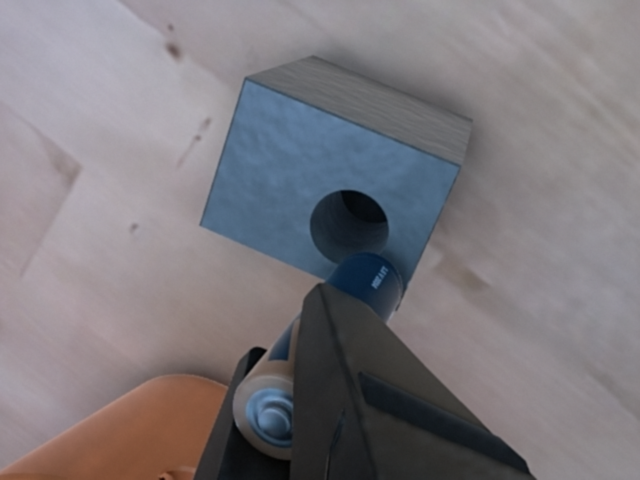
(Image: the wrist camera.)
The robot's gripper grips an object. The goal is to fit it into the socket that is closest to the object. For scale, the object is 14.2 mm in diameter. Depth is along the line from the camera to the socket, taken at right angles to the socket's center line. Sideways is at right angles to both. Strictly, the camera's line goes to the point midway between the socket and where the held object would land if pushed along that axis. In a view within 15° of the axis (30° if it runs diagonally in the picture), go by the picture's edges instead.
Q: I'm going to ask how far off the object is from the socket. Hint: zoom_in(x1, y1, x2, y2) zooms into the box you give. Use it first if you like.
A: zoom_in(180, 50, 520, 390)
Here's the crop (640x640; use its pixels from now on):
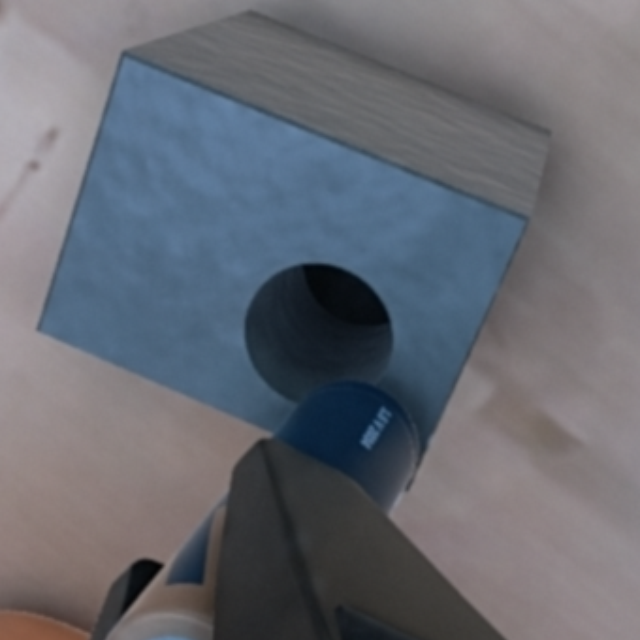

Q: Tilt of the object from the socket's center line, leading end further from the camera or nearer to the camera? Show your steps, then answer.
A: If it were straight, the object would be seen about 24° from end-on
It's seen about 28° from end-on
Its back end leans 28 - 24 = 4° further from the camera, so its leading end points nearer to the camera
Answer: nearer

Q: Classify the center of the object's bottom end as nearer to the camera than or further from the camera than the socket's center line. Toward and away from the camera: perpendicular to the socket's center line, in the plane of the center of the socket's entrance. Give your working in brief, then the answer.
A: Leading end at (354, 440), socket at (317, 336)
Gap along the axis ≈ 1.3 mm
Pushed straight in, it lands at (356, 435)
Its miss has a component of 67.6 px further from the camera
Scale that way ≈ 8.72 px/mm
Offset = 67.6 / 8.72 = 7.8 mm
Answer: further

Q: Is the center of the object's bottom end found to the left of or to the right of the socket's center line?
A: right

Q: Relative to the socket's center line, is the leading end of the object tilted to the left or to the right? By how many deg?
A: right, 4°
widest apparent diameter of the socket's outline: 152 px
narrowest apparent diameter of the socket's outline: 142 px
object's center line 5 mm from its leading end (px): (342, 458)
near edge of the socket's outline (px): (352, 272)
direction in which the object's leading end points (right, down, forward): [0.32, -0.33, 0.89]
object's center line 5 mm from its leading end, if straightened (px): (346, 458)
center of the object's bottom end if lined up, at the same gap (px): (315, 340)
